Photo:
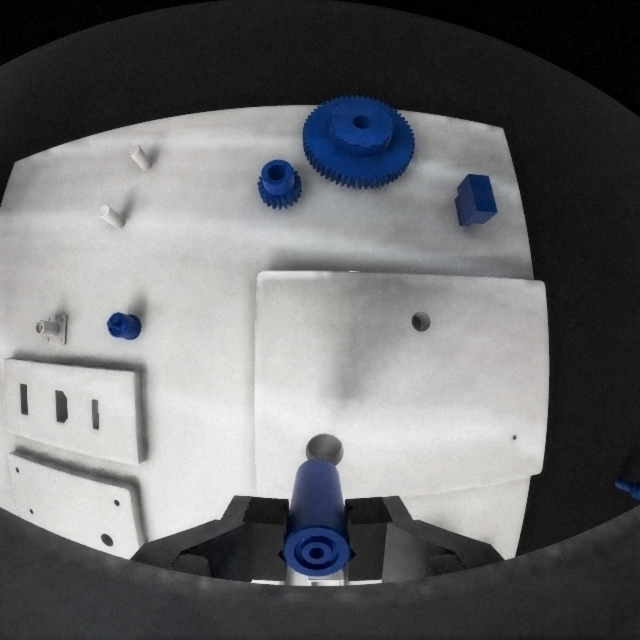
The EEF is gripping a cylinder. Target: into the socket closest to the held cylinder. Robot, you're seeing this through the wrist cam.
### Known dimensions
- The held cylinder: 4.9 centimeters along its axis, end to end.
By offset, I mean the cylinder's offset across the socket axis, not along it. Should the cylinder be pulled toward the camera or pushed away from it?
pulled
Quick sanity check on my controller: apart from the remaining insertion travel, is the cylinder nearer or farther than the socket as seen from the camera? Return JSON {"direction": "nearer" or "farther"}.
{"direction": "farther"}
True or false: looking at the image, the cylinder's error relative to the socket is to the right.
False
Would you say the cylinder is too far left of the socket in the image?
Yes
